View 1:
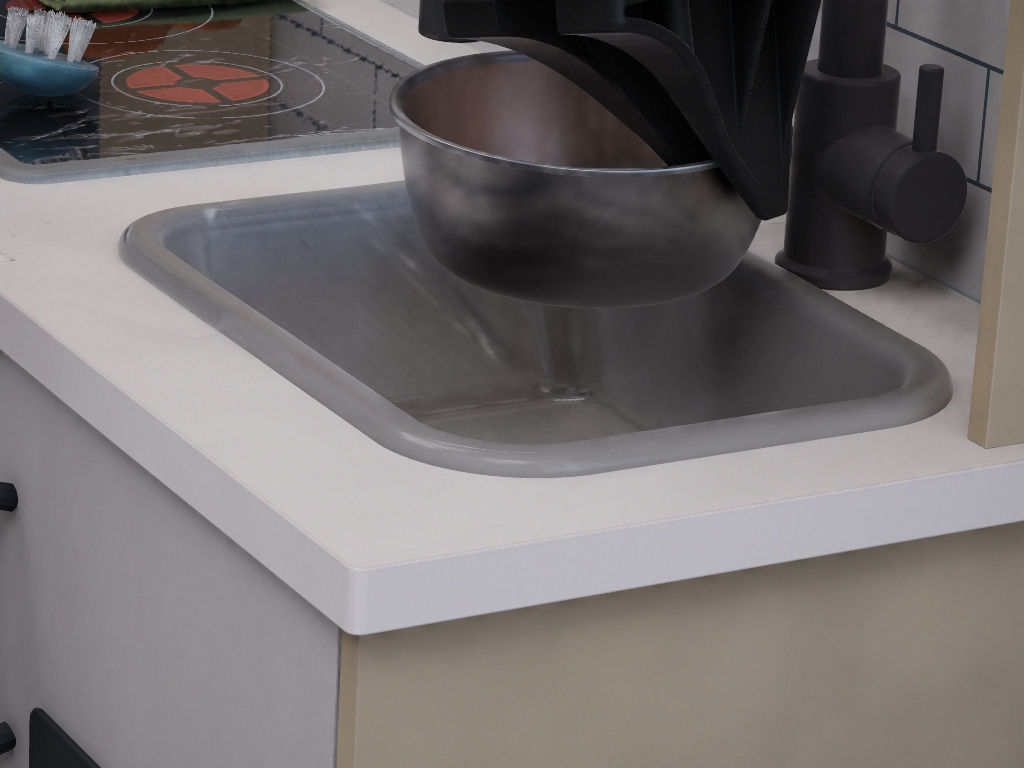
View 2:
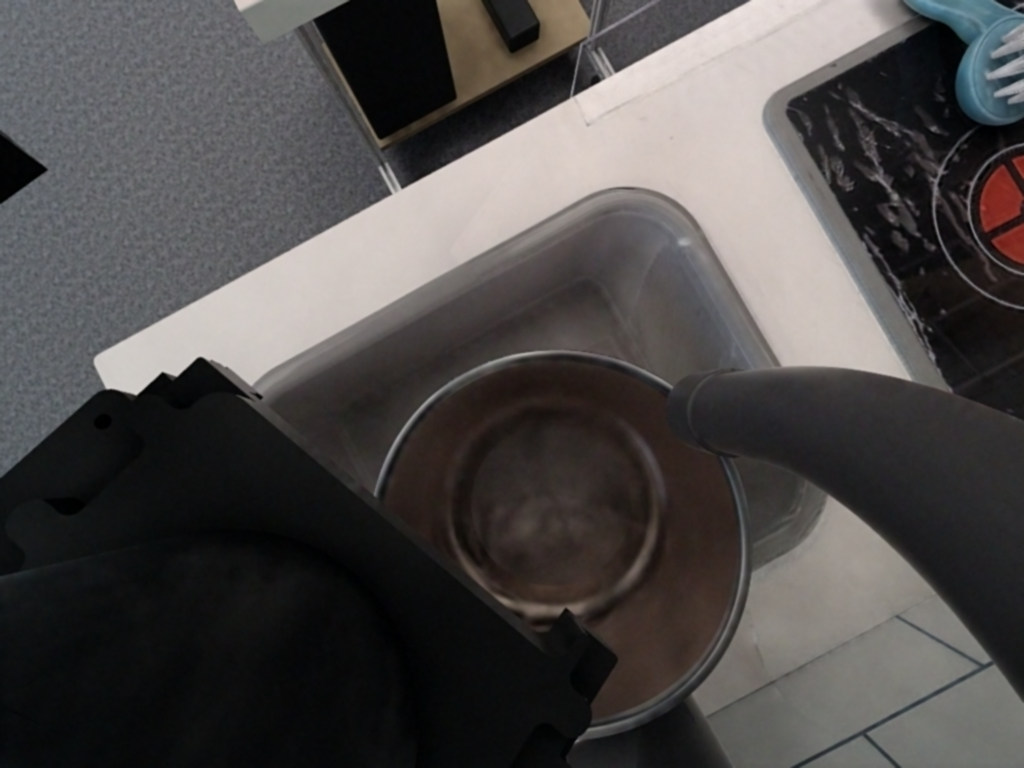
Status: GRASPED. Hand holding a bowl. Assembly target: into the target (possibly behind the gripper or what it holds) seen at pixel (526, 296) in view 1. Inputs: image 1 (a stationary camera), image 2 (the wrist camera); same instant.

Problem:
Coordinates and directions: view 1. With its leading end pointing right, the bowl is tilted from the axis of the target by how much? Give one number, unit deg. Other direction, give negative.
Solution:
1

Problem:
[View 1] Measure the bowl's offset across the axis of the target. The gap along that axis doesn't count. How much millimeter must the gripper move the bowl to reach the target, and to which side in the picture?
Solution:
16.5 mm to the left

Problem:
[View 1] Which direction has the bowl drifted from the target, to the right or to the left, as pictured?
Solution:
It has drifted to the right.

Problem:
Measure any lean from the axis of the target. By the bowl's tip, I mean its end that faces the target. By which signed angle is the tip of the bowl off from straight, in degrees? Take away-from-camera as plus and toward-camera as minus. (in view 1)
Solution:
+2°

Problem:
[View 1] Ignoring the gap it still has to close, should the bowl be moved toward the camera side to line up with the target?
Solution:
Yes
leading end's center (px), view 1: (583, 262)
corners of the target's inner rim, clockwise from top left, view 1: (123, 219), (574, 169), (967, 381), (465, 456)
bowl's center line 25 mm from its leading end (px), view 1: (587, 184)
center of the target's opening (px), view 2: (522, 461)
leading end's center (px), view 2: (549, 504)
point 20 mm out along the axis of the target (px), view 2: (522, 468)
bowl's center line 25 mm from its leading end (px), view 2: (552, 520)
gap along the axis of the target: 7.6 mm
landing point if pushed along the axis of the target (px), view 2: (548, 500)
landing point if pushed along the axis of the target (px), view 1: (581, 286)
